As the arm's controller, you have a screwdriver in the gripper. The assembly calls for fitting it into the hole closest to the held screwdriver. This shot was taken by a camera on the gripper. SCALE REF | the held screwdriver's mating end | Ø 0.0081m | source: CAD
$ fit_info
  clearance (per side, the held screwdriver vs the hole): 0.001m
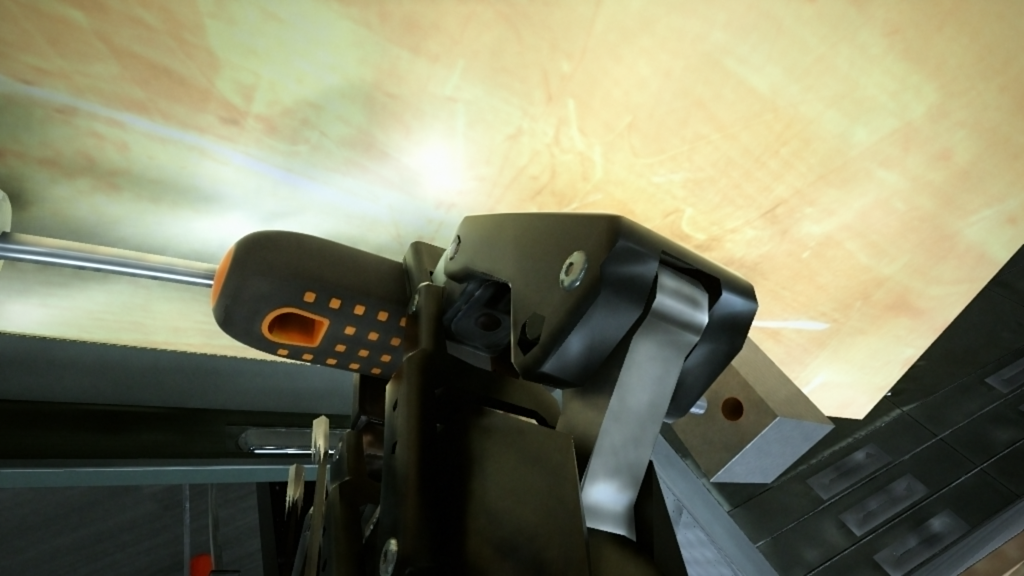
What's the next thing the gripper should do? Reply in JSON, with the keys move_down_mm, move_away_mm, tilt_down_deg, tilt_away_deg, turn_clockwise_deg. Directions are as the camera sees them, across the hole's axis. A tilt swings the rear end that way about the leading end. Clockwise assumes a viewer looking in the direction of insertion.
{"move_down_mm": -0.4, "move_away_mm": -2.1, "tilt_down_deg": 4, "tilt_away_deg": -6, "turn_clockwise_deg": 0}
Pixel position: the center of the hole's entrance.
(732, 409)
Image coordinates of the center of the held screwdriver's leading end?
(699, 404)
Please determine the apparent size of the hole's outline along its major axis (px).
24 px
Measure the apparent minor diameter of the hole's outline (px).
22 px
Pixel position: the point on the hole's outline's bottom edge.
(731, 421)
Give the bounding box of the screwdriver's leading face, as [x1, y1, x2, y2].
[692, 395, 708, 414]
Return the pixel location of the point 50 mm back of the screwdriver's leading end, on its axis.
(609, 380)
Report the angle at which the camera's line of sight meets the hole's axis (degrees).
30°
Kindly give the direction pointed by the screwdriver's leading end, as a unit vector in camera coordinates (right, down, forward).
[0.82, 0.28, 0.49]
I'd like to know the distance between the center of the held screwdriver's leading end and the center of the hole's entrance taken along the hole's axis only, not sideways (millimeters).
20.7 mm
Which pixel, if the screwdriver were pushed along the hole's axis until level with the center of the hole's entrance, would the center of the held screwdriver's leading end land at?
(727, 409)
